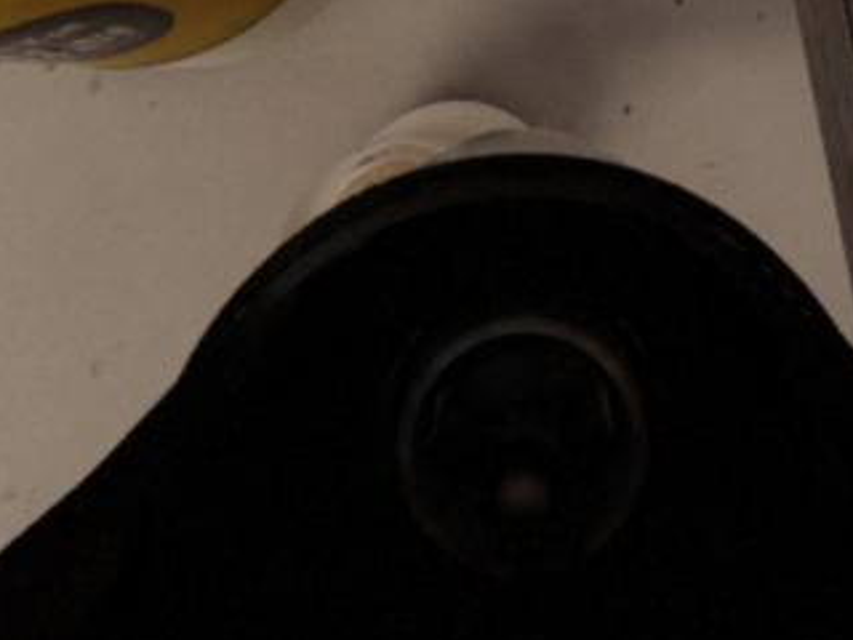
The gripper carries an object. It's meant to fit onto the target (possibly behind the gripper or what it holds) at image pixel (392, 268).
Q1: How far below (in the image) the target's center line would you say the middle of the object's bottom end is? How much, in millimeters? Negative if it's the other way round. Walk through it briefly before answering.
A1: Leading end at (522, 275), target at (392, 268)
Gap along the axis ≈ 5.2 mm
Pushed straight on, it lands at (523, 269)
Its miss has a component of 0.9 px toward the bottom of the picture
Scale that way ≈ 6.49 px/mm
Offset = 0.9 / 6.49 = 0.1 mm
=> +0.1
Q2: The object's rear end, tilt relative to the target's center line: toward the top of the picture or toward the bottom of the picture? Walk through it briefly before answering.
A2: Leading end at (522, 275)
50 mm back along its center line: (523, 508)
If it were straight, that would be at (502, 387)
The difference has a component of 125.3 px toward the bottom of the picture
At about 13.05 px/mm, that's 125.3 / 13.05 = 9.6 mm
Its rear end leans asin(9.6 / 50) = 11° that way, so its leading end points toward the top of the picture
=> down
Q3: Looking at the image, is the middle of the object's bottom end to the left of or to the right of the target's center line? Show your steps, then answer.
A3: Leading end at (522, 275), target at (392, 268)
Gap along the axis ≈ 5.2 mm
Pushed straight on, it lands at (523, 269)
Its miss has a component of 130.9 px to the right
Scale that way ≈ 5.97 px/mm
Offset = 130.9 / 5.97 = 21.9 mm
=> right
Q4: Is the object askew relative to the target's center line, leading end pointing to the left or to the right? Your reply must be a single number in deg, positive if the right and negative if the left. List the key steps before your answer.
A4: Leading end at (522, 275)
50 mm back along its center line: (523, 508)
If it were straight, that would be at (502, 387)
The difference has a component of 21.3 px to the right
At about 11.32 px/mm, that's 21.3 / 11.32 = 1.9 mm
Its rear end leans asin(1.9 / 50) = 2° that way, so its leading end points to the left
=> -2
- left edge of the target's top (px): (272, 267)
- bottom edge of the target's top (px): (385, 404)
